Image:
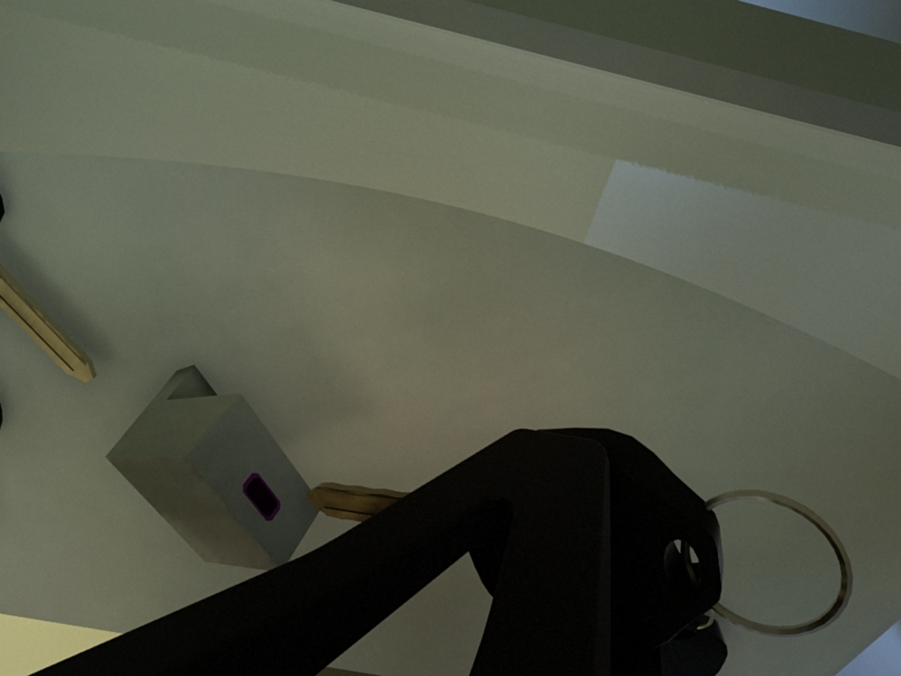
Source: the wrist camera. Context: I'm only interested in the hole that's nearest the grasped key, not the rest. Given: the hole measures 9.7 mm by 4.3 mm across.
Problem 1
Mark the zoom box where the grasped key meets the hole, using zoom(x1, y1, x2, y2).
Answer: zoom(210, 360, 420, 570)
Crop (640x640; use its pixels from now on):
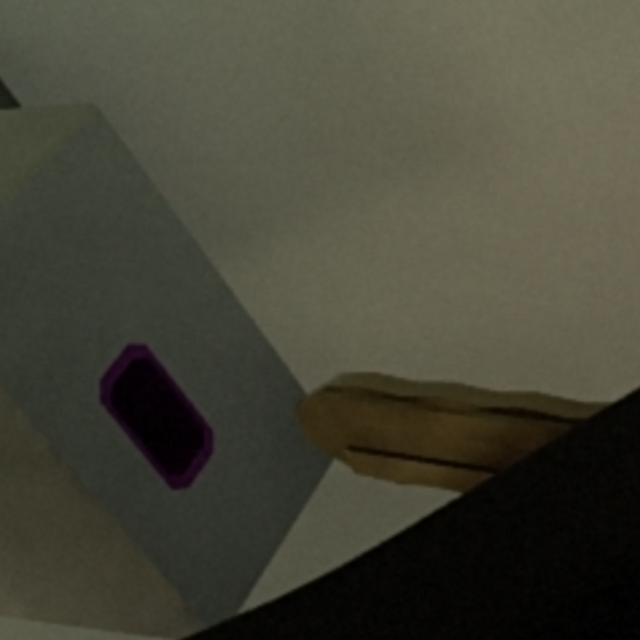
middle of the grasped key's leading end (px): [307, 417]
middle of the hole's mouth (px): [158, 417]
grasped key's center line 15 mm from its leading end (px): [475, 441]
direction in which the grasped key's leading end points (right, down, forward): [-0.85, 0.05, 0.52]
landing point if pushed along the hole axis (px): [160, 410]
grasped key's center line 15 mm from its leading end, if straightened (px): [481, 424]
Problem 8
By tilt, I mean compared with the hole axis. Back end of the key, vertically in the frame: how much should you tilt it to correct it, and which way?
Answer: 4.2°, up
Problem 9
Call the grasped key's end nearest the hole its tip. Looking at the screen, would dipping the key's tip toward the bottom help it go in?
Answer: Yes
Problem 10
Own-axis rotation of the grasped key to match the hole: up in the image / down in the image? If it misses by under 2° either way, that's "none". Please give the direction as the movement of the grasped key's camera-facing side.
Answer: down
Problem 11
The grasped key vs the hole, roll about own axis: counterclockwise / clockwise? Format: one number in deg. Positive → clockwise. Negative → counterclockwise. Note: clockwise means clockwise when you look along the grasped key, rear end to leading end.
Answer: +12.3
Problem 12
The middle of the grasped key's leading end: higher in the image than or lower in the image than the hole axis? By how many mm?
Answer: higher, 0.4 mm
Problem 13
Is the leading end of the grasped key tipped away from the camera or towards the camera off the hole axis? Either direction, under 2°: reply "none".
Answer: none
